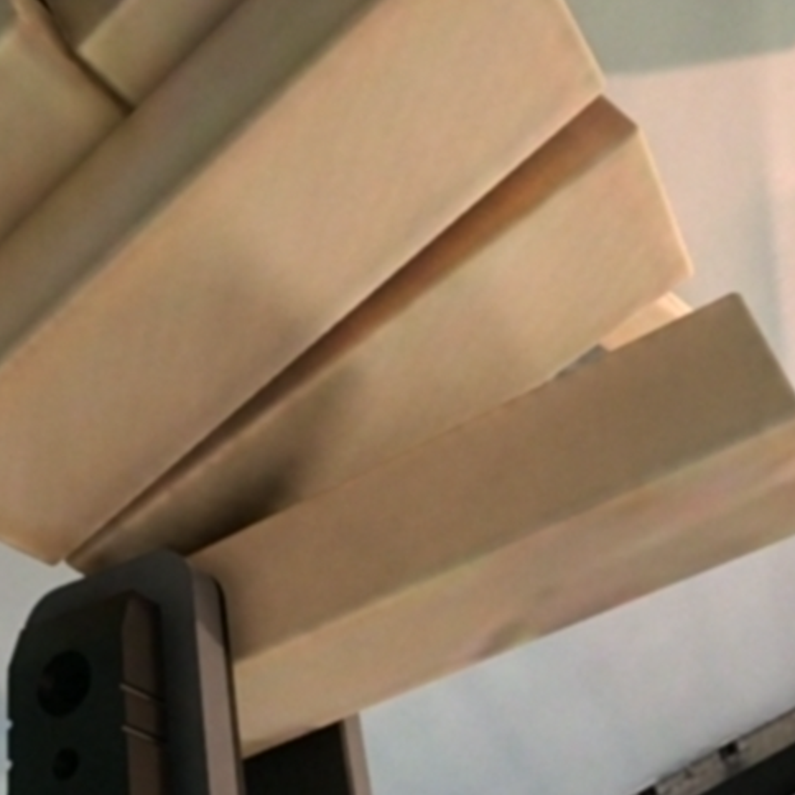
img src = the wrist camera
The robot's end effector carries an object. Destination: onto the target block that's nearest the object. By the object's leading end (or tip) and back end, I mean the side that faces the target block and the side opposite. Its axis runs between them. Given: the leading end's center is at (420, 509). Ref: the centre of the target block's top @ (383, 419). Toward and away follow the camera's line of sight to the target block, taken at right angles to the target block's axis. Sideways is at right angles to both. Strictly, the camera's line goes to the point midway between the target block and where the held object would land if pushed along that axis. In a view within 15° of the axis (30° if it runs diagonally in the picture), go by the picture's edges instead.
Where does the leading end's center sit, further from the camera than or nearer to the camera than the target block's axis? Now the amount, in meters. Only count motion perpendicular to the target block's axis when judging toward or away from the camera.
0.0047 m further
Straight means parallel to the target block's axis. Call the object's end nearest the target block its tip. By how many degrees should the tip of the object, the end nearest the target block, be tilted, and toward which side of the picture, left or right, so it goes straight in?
12° to the left
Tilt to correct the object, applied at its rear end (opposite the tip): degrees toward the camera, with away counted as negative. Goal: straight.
4°
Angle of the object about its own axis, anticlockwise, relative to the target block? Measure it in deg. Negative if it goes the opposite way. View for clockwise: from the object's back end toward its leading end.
0
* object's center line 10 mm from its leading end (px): (445, 586)
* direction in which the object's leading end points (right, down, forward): [-0.19, -0.84, 0.51]
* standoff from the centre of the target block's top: 0.0099 m
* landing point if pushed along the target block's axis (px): (383, 450)
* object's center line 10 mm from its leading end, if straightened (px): (461, 574)
